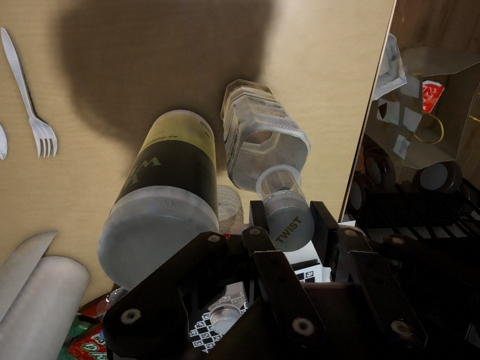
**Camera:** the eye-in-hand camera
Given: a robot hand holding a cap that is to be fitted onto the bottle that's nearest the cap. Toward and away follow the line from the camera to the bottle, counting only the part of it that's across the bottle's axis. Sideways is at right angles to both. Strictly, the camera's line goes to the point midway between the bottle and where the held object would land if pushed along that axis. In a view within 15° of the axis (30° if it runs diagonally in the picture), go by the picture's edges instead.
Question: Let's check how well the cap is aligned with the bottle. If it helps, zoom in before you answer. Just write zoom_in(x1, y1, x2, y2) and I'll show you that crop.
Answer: zoom_in(240, 130, 340, 230)
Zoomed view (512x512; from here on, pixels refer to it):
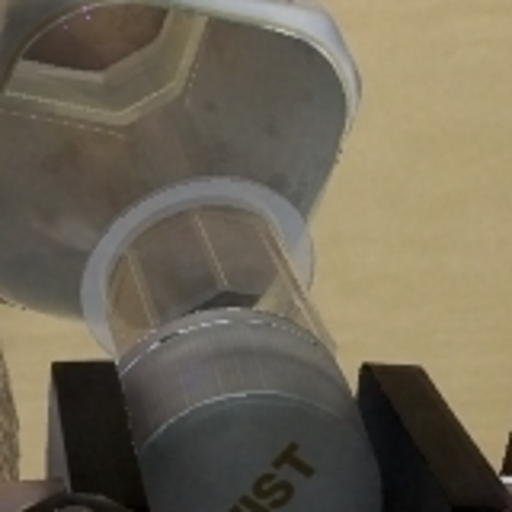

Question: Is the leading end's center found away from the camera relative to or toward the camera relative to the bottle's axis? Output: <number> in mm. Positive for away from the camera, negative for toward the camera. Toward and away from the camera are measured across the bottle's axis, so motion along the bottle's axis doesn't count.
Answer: +2.9

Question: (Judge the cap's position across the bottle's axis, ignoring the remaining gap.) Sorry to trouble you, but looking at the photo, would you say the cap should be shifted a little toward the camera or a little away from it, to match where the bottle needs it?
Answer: toward

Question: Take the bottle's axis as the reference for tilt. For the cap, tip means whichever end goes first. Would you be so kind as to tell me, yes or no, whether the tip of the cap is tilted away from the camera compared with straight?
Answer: Yes

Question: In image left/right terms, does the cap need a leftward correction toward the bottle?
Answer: No

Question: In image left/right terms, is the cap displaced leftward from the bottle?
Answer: Yes
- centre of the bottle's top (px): [232, 368]
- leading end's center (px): [220, 425]
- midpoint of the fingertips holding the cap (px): [226, 437]
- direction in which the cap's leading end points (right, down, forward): [-0.02, -0.33, 0.94]
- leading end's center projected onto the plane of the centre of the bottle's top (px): [209, 396]
